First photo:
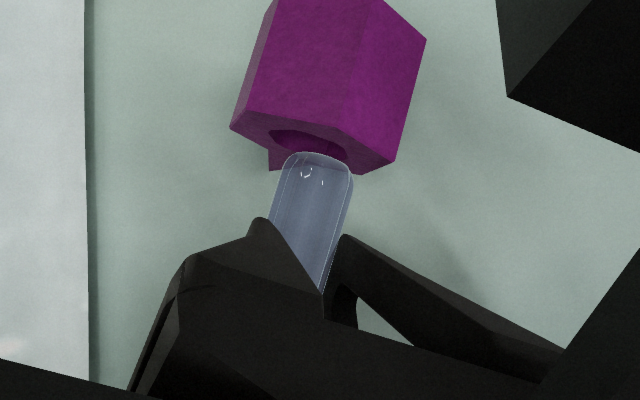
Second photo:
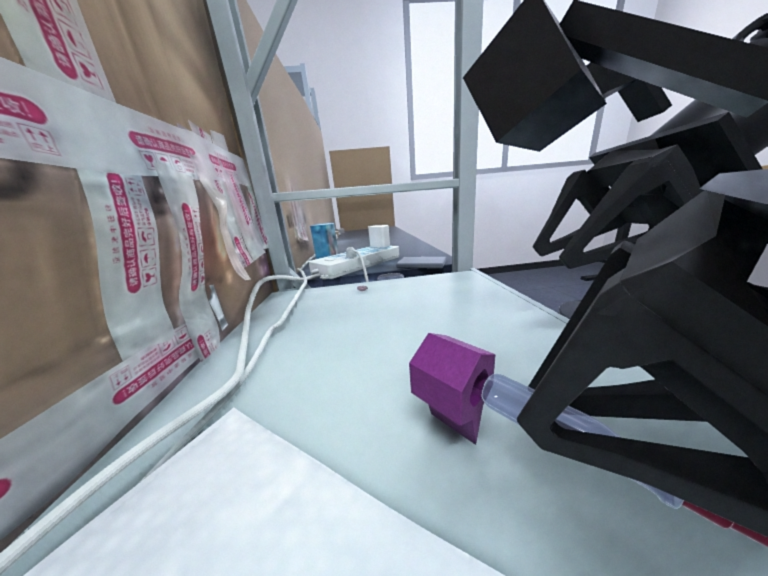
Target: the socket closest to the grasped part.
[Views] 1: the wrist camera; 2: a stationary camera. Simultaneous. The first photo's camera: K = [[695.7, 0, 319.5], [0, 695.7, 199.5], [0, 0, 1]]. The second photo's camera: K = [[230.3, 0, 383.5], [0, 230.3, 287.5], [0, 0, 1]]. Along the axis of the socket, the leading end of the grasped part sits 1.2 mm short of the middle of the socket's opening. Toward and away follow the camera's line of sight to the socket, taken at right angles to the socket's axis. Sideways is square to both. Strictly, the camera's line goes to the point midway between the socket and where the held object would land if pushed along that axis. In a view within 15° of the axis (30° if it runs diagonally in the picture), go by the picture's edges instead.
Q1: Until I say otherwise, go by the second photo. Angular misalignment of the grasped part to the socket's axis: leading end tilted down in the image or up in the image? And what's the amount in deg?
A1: Up, 1°
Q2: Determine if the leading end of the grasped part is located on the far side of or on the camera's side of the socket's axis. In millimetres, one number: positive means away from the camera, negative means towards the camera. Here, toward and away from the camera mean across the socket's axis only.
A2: 4.9
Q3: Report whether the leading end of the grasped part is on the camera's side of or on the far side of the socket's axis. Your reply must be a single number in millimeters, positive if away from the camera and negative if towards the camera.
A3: 4.9
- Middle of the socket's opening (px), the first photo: [308, 145]
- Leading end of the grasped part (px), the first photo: [324, 157]
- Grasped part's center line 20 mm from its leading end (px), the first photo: [301, 233]
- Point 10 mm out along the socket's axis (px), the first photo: [297, 183]
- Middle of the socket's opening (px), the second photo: [479, 387]
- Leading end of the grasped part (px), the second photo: [485, 386]
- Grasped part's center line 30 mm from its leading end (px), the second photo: [550, 419]
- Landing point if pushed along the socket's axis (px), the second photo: [483, 385]
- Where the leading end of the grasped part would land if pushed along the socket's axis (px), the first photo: [325, 153]
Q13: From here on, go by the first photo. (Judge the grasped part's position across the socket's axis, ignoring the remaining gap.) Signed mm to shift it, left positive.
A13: 4.6 mm
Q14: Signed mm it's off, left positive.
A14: -4.6 mm
